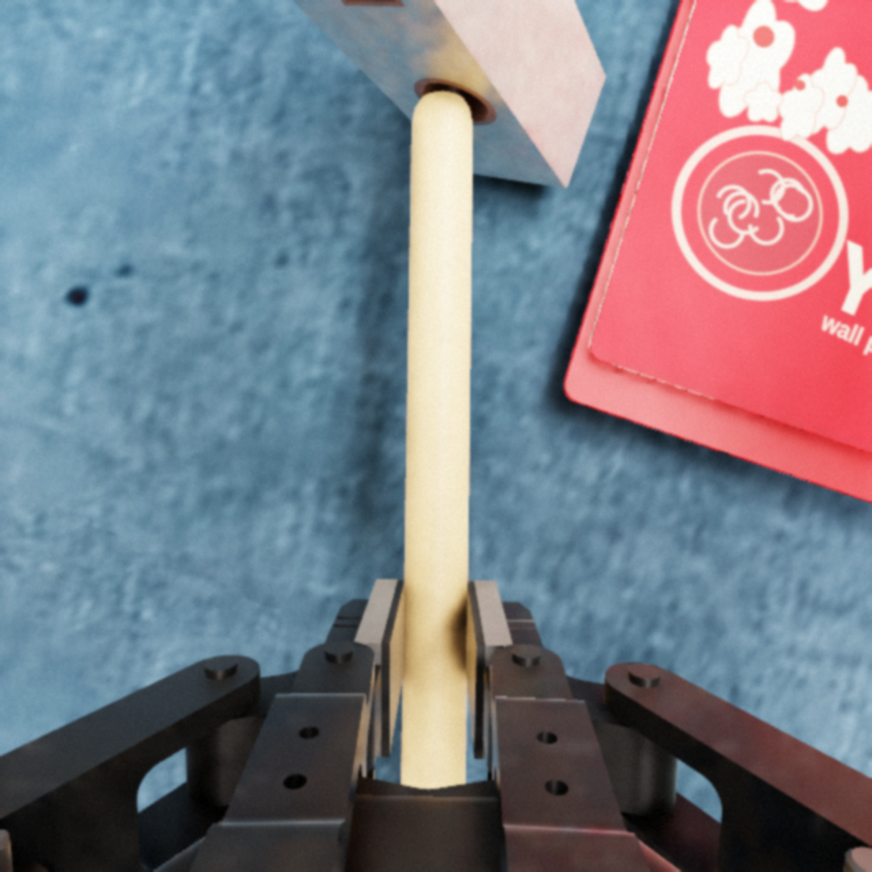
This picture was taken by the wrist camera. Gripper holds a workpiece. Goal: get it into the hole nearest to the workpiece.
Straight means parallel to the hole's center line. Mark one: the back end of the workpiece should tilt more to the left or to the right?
left
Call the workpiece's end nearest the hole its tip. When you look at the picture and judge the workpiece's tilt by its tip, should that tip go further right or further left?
The tip should go further right.
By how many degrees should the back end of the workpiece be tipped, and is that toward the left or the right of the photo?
18°, toward the left.
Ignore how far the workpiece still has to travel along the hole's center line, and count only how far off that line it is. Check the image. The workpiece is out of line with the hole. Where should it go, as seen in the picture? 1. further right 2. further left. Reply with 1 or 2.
1
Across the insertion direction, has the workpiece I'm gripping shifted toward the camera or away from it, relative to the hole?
It has shifted toward the camera.
